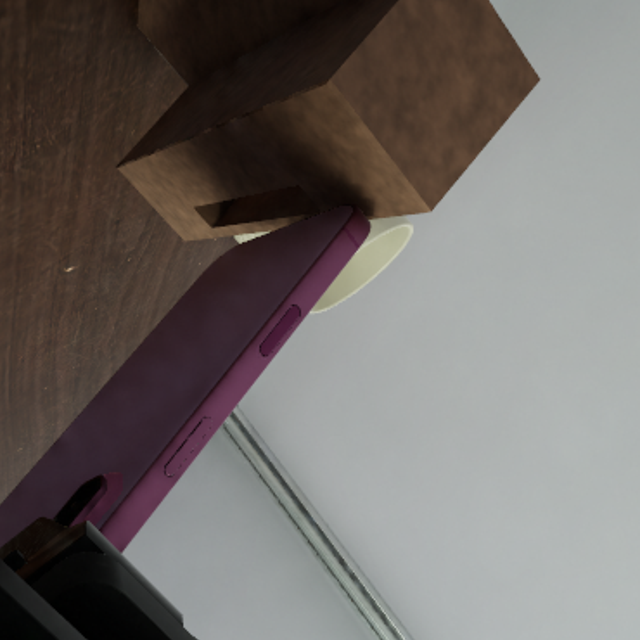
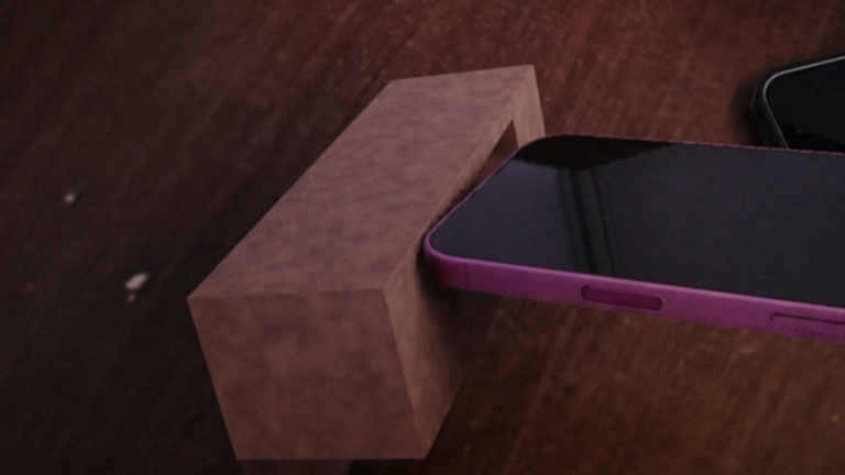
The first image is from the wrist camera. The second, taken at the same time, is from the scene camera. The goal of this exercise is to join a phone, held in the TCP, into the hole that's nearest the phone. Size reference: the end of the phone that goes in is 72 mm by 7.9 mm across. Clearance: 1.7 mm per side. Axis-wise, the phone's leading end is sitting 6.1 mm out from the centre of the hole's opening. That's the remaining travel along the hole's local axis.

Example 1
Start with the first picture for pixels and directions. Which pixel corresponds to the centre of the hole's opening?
[249, 209]
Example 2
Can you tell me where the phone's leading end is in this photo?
[295, 233]
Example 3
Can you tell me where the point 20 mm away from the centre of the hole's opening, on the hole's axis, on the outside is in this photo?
[213, 251]
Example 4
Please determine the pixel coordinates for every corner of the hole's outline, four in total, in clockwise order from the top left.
[192, 207], [299, 185], [322, 212], [211, 228]
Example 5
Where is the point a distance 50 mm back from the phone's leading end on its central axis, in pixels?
[205, 340]
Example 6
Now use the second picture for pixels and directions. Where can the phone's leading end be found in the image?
[476, 199]
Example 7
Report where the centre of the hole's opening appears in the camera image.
[485, 185]
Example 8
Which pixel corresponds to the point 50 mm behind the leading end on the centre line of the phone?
[669, 220]
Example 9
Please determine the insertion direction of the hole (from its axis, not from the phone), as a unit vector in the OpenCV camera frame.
[-0.94, 0.06, 0.34]
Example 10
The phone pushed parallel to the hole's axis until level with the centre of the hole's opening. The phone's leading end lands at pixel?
[453, 201]
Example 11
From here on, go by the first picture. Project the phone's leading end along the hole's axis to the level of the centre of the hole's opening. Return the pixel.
[306, 219]
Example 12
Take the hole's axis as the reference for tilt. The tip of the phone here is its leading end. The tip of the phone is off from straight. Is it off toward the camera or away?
away
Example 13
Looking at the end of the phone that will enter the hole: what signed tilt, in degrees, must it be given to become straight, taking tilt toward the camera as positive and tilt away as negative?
14°
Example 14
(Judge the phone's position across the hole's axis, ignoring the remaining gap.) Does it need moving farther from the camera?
Yes.
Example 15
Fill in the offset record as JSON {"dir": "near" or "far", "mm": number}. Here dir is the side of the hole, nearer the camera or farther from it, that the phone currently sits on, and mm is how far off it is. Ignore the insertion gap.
{"dir": "near", "mm": 23}
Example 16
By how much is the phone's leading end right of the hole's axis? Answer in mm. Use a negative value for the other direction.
17
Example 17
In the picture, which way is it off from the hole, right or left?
right
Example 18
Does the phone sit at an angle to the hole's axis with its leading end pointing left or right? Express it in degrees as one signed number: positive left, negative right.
0
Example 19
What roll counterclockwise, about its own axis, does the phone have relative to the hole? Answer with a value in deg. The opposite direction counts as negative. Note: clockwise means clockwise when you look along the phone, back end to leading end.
2
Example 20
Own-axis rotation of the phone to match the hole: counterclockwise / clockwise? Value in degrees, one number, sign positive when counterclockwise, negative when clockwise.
-2
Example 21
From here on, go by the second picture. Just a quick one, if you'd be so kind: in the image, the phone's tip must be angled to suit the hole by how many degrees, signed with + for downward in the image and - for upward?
+9°
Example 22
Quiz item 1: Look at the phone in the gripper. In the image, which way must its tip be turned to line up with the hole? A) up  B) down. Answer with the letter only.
B
